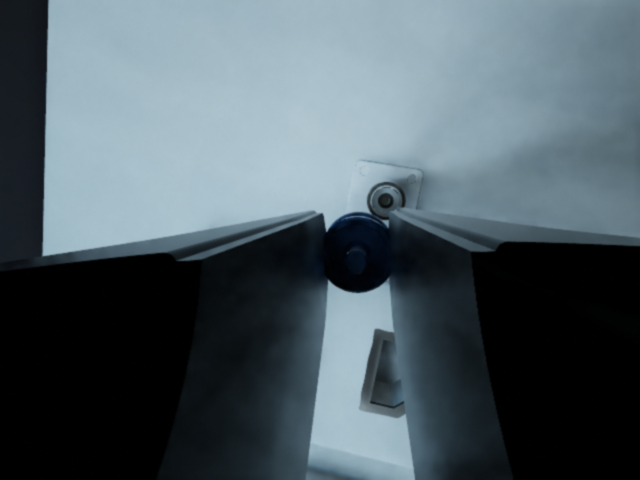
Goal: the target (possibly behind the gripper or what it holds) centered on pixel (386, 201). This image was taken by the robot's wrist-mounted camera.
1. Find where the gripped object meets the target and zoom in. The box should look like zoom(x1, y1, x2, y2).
zoom(250, 170, 450, 370)
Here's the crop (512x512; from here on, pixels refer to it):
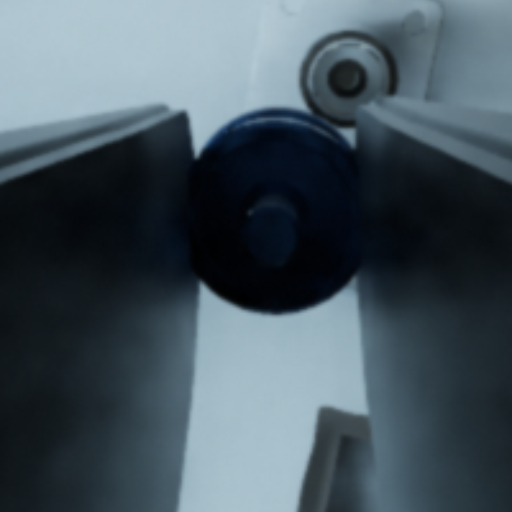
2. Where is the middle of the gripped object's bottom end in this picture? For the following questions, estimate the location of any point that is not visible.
[277, 192]
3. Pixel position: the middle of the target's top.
[348, 80]
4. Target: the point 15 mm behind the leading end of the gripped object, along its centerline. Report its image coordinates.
[273, 220]
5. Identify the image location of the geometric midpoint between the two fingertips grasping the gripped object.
[264, 157]
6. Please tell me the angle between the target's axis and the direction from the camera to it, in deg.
3.9
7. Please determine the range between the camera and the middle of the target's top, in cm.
7.8 cm
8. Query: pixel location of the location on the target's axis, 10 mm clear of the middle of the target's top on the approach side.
[355, 86]
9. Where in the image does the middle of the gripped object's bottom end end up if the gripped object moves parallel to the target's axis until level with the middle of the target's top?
[280, 177]
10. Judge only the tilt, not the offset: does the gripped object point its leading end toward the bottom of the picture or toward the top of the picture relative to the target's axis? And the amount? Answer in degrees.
3.0 degrees down
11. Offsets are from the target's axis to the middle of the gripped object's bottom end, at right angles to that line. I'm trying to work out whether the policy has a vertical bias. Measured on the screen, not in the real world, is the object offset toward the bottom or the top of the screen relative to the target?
Bottom
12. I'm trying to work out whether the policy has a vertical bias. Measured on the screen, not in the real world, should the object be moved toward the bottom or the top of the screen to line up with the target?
Top
